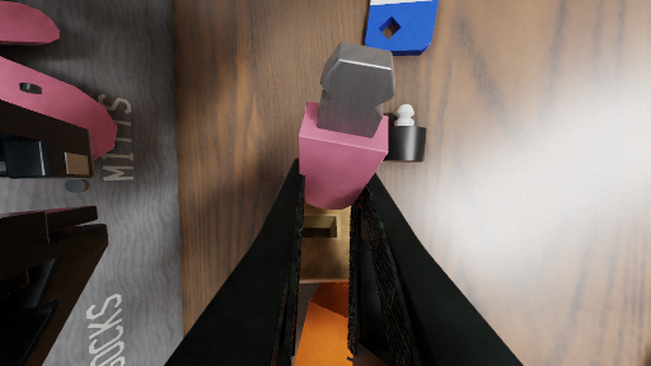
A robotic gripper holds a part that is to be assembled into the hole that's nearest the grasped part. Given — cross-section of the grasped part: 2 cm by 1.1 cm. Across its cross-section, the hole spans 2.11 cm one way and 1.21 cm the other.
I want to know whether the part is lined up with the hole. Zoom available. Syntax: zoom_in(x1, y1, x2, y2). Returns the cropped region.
zoom_in(160, 0, 510, 350)
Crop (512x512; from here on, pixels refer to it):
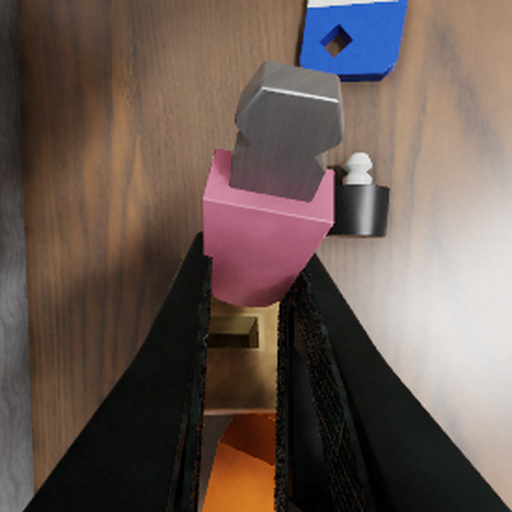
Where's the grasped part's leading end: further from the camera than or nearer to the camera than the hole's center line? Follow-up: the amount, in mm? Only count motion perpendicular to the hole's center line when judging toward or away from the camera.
further, 4 mm
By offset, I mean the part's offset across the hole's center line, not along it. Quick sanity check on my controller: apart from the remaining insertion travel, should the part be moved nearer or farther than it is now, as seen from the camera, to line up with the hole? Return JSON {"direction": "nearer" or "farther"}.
{"direction": "nearer"}
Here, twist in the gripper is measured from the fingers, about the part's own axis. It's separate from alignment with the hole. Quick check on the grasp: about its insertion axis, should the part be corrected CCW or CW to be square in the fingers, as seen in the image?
CCW
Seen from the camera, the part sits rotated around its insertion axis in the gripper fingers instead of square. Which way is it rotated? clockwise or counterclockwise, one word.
clockwise
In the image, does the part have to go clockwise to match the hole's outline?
No.
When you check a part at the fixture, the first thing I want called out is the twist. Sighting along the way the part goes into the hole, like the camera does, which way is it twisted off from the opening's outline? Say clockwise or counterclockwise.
clockwise
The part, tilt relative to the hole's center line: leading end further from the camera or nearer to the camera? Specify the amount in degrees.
further, 3°
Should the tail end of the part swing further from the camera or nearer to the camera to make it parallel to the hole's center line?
further
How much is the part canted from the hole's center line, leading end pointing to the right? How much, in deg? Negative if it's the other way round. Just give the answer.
0
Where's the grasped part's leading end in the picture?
(243, 288)
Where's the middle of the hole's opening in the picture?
(230, 331)
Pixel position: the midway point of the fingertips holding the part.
(249, 248)
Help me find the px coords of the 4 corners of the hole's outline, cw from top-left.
(202, 315), (257, 316), (259, 348), (201, 348)
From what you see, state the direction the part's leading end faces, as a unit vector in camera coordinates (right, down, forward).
[-0.10, 0.44, 0.89]
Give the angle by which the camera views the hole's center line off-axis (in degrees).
17°
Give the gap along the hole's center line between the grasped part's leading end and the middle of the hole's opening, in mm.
31 mm
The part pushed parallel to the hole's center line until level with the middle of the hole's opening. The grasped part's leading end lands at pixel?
(232, 322)
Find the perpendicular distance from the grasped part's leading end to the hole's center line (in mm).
4 mm
